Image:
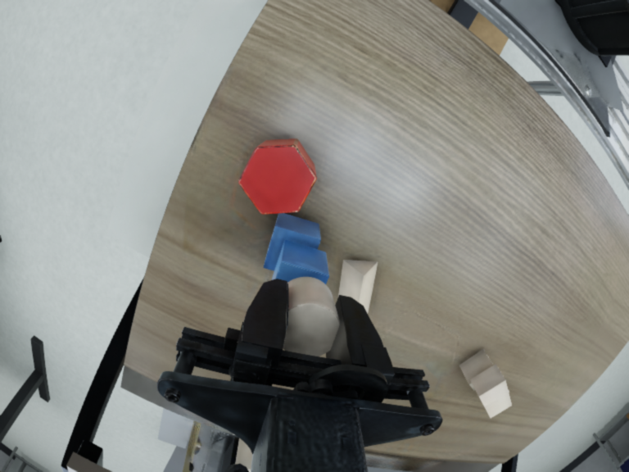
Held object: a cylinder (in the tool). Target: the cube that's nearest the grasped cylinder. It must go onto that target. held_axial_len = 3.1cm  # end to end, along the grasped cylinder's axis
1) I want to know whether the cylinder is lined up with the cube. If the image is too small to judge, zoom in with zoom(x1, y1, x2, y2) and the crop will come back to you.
zoom(230, 200, 380, 350)
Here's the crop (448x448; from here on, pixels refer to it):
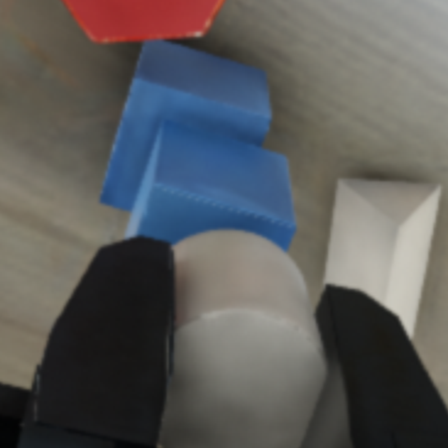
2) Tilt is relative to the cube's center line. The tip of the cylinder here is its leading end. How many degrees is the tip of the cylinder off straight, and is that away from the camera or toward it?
7.2°, away from the camera
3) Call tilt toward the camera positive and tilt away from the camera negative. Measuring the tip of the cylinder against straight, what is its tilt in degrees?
-7.2°
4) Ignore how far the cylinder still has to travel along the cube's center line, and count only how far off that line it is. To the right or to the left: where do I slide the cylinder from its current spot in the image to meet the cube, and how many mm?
To the left, 4.1 mm
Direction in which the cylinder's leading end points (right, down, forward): [-0.08, -0.26, 0.96]
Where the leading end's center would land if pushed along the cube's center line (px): [224, 278]
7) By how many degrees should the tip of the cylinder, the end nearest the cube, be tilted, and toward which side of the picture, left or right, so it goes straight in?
2.6° to the right
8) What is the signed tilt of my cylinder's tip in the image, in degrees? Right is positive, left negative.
-2.6°
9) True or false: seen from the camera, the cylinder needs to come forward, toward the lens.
True
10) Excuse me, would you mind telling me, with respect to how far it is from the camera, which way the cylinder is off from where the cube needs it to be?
Too far from the camera
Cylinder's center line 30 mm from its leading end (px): [234, 394]
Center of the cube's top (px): [202, 269]
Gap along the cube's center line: 8.2 mm
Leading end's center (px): [224, 303]
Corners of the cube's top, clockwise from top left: [152, 181], [299, 225], [247, 348], [109, 310]
